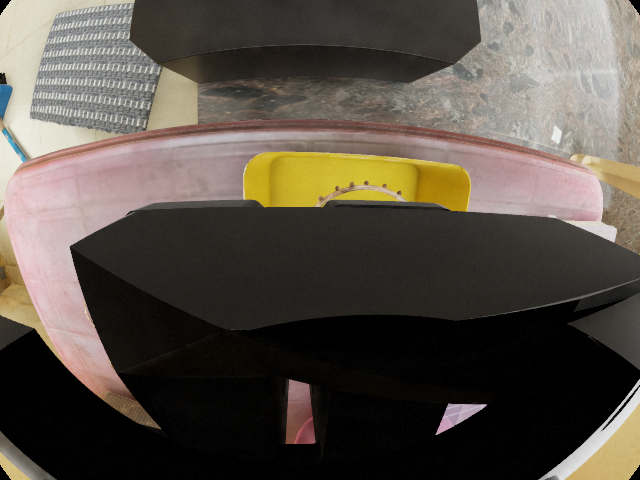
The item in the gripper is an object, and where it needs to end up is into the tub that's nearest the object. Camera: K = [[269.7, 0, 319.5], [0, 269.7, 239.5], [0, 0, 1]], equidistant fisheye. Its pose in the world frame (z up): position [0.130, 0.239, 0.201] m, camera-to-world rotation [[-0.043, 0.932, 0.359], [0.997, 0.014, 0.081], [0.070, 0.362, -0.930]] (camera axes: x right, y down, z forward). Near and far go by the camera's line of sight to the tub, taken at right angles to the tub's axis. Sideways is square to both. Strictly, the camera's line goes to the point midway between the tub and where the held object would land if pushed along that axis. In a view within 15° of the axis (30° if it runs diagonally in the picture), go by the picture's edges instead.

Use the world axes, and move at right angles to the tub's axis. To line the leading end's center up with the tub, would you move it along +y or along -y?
+y
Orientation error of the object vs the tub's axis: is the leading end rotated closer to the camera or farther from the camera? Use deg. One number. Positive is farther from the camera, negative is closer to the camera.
-1
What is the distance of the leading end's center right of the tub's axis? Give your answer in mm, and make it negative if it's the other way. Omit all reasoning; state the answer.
-5
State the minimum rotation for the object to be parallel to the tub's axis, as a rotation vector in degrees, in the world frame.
[0, -1, 0]
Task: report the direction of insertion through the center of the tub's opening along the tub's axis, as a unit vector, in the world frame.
[0.00, 0.00, -1.00]
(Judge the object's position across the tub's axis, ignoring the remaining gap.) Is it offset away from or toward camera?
Toward
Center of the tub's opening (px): (364,233)
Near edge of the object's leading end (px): (324,191)
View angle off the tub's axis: 24 degrees
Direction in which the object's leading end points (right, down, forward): [-0.07, -0.38, 0.92]
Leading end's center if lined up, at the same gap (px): (380,258)
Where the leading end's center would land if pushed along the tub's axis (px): (347,225)
